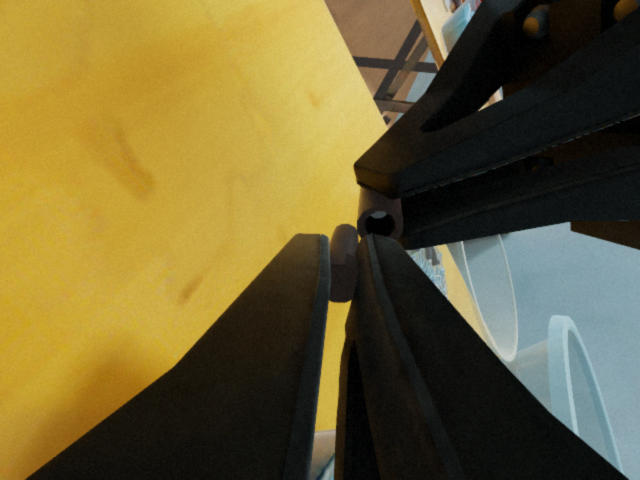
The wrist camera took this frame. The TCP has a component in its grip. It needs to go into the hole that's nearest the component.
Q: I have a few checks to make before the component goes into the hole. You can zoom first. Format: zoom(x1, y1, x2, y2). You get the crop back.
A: zoom(280, 190, 430, 340)
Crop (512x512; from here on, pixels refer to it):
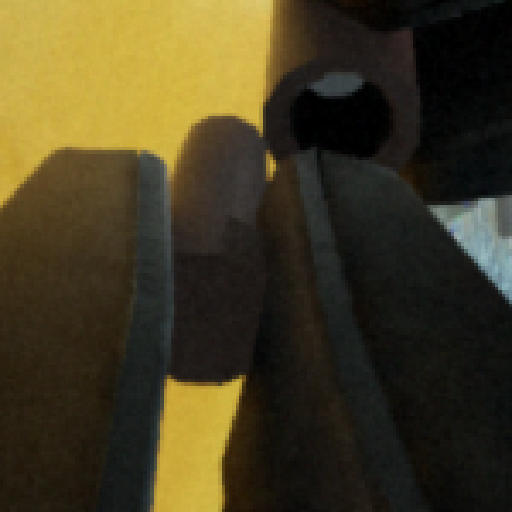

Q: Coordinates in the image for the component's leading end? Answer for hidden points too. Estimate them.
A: x=224, y=154

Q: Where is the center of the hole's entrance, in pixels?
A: x=339, y=126

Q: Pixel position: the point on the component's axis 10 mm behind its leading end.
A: x=210, y=249

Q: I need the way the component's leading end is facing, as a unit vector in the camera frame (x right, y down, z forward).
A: [0.12, -0.44, 0.89]

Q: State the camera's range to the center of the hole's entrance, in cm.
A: 7.3 cm

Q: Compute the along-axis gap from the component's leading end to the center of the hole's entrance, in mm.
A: 3

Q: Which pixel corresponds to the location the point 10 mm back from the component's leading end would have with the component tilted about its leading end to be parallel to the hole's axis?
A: x=208, y=260

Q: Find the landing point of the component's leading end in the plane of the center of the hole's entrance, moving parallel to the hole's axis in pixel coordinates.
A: x=229, y=123

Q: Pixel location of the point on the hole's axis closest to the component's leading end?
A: x=340, y=158

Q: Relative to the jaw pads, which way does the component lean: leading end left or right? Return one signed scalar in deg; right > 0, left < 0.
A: 4

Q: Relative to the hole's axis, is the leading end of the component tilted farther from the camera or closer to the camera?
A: farther

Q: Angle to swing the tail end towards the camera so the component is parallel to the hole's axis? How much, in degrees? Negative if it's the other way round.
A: -4

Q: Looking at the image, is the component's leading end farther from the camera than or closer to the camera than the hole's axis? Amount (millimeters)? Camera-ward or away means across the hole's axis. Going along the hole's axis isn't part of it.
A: 0 mm

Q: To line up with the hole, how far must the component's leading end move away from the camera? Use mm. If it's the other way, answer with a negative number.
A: 0
